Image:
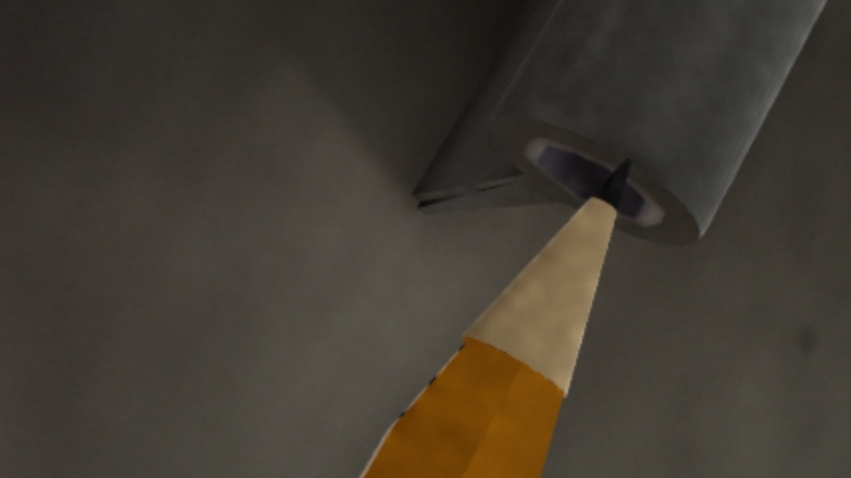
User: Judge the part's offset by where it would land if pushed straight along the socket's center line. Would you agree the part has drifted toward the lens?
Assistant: Yes
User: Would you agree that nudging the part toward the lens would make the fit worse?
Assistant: Yes
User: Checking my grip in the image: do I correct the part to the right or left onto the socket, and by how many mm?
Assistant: Left, 1.0 mm
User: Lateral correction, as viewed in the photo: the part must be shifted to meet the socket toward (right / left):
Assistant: Left
